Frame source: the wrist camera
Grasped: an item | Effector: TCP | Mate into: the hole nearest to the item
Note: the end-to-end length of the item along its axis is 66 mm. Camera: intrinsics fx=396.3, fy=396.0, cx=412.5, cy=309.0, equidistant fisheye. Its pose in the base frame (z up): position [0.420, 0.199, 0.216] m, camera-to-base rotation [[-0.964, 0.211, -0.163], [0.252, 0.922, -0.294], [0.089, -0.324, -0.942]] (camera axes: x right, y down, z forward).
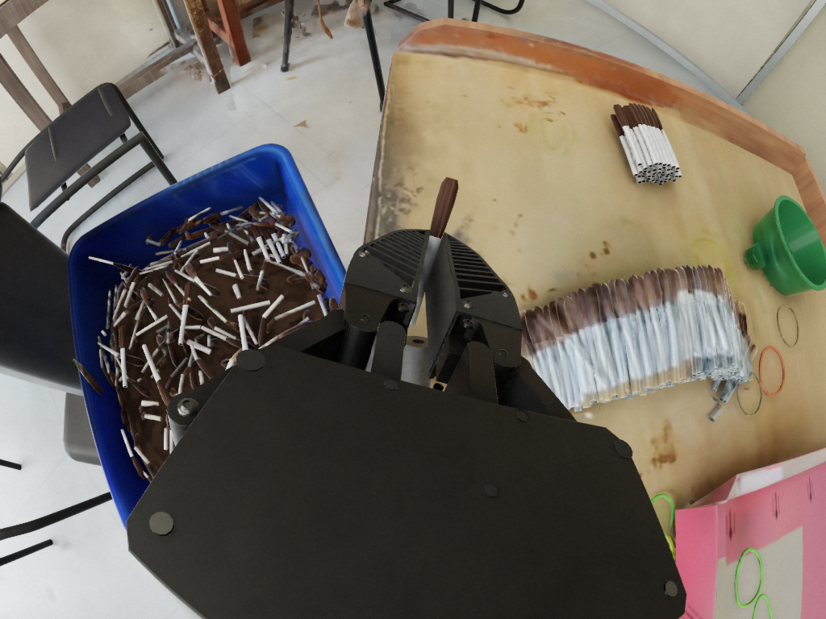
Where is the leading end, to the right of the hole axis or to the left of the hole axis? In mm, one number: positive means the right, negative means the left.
-5

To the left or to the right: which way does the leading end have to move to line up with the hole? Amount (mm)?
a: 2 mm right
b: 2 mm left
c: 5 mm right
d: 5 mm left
c

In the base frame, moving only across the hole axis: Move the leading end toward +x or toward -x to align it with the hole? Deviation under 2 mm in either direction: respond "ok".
-x

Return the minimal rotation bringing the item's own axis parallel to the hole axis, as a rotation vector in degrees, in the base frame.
[3, 4, 7]

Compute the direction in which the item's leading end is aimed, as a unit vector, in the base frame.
[0.41, 0.72, -0.56]

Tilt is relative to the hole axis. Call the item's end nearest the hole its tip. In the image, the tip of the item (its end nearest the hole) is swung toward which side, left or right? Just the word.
left

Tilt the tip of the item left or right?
Right
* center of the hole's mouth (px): [418, 341]
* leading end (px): [410, 323]
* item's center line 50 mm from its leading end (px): [441, 214]
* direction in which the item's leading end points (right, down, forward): [-0.26, 0.93, 0.24]

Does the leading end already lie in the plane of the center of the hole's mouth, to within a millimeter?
no
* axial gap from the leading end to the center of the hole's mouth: 9 mm
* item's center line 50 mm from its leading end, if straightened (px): [423, 210]
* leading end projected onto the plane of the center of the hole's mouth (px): [408, 342]
